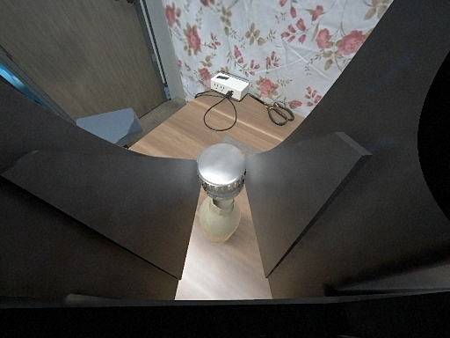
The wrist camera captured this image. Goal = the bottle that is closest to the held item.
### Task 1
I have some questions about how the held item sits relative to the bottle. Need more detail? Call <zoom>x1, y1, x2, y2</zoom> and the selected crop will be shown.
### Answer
<zoom>170, 140, 270, 240</zoom>
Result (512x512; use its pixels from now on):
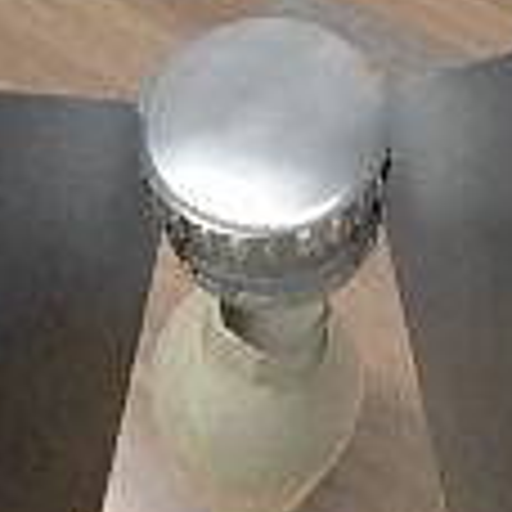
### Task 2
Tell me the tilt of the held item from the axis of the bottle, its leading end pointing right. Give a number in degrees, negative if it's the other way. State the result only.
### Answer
6
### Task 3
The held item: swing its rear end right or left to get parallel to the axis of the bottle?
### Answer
right
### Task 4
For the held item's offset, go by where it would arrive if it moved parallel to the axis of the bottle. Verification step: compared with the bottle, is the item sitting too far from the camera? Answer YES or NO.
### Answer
NO
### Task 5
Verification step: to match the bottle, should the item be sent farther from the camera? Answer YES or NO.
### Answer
YES
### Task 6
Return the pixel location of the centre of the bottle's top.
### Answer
[270, 297]
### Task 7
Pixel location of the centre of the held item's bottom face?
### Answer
[274, 211]
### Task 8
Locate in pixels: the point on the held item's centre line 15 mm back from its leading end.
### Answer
[268, 166]
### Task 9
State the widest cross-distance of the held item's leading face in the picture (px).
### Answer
209 px
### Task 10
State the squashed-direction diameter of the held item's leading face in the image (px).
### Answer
190 px
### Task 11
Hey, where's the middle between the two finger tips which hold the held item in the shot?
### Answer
[262, 123]
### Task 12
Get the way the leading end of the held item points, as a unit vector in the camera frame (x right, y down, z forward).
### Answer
[0.05, 0.50, 0.87]
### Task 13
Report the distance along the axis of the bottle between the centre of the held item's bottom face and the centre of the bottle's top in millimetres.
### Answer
Unclear from this far: roughly 41 to 59 mm. A closer look would settle it.
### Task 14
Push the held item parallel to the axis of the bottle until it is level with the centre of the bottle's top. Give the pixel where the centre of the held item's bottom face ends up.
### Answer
[260, 323]
